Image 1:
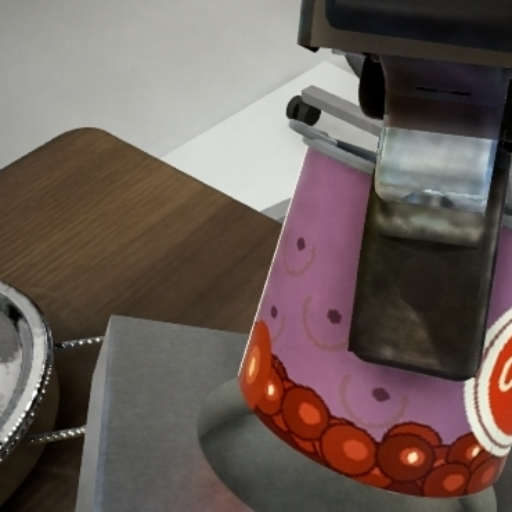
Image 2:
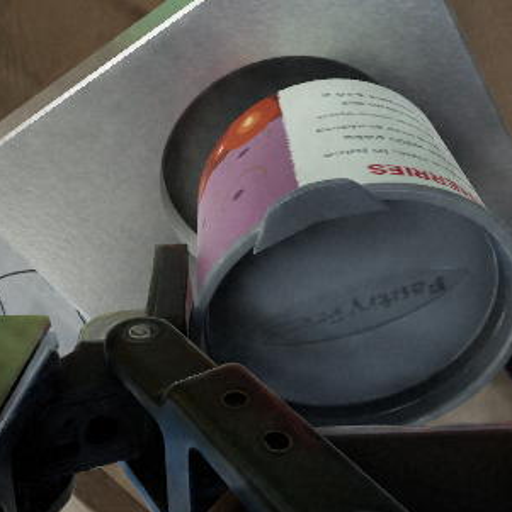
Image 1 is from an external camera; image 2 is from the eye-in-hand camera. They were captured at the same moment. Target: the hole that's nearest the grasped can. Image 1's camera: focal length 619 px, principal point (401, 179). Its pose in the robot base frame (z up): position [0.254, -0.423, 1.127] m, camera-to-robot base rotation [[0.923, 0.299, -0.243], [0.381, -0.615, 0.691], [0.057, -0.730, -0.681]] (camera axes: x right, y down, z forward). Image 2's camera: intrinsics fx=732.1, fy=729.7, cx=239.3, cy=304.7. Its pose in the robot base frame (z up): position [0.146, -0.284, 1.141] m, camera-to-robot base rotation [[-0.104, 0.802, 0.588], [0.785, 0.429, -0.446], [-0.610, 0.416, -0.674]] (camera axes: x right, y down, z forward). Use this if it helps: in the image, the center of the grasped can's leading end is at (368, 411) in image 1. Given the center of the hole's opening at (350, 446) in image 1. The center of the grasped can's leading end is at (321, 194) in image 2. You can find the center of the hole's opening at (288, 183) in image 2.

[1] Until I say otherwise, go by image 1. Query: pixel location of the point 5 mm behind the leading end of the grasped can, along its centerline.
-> (376, 391)
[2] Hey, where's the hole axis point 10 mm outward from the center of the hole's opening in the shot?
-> (364, 403)
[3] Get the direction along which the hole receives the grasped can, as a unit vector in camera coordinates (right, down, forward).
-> [-0.31, 0.95, 0.08]
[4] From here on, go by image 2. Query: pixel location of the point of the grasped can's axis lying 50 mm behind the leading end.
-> (358, 328)
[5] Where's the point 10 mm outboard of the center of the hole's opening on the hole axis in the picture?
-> (291, 203)
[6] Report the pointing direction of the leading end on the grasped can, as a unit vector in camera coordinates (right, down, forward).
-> [-0.06, -0.65, 0.76]
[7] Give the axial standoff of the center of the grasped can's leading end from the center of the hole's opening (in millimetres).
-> 5.0 mm
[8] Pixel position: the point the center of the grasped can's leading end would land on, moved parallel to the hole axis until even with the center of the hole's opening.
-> (318, 185)
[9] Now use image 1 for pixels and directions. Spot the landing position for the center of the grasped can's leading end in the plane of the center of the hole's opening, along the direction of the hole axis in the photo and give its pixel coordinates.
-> (361, 431)
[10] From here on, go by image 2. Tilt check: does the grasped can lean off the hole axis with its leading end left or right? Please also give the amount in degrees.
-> Left, 0.8°
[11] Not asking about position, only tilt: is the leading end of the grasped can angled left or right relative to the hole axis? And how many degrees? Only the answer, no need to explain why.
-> Left, 0.8°
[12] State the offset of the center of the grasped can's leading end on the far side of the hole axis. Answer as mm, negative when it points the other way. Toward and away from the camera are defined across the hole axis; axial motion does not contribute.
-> 2.6
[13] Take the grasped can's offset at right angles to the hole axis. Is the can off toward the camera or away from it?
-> away
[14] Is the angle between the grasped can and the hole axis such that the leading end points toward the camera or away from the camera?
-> Toward
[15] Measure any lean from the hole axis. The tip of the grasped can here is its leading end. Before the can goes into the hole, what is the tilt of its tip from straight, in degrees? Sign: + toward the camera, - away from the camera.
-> +2.6°
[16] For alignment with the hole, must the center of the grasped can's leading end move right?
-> No
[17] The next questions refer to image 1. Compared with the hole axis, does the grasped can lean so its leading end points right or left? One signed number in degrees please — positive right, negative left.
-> -2.4
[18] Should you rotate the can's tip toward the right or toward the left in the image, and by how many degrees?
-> Toward the right, 2.4°
